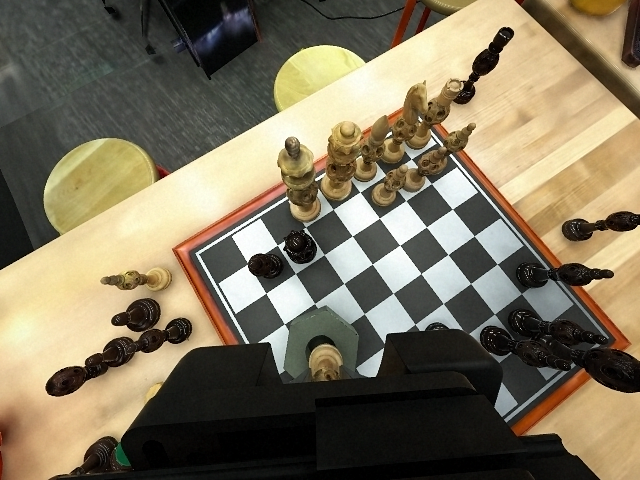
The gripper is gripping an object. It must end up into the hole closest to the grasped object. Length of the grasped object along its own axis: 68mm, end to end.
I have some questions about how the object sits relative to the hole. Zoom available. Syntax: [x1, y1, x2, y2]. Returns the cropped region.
[280, 310, 380, 410]
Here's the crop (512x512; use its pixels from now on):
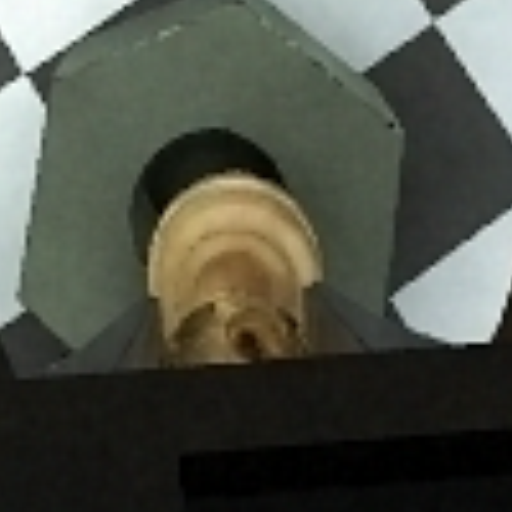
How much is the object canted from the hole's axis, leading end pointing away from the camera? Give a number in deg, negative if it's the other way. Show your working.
If it were straight, the object would be seen about 21° from end-on
It's seen about 20° from end-on
Its back end leans 21 - 20 = 1° nearer to the camera, so its leading end points further from the camera
So: 1
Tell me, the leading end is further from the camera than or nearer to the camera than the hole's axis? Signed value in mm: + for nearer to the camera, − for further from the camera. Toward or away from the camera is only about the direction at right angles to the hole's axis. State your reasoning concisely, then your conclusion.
Leading end at (236, 262), hole at (212, 216)
Gap along the axis ≈ 15.9 mm
Pushed straight in, it lands at (234, 225)
Its miss has a component of 9.3 px further from the camera
Scale that way ≈ 5.99 px/mm
Offset = 9.3 / 5.99 = 1.6 mm
So: -1.6
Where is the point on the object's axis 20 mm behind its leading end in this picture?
(236, 317)
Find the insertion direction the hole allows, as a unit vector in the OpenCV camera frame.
[0.01, 0.17, 0.99]
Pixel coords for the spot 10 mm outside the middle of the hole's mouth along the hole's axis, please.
(212, 238)
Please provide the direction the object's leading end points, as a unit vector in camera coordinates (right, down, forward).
[0.02, 0.18, 0.98]
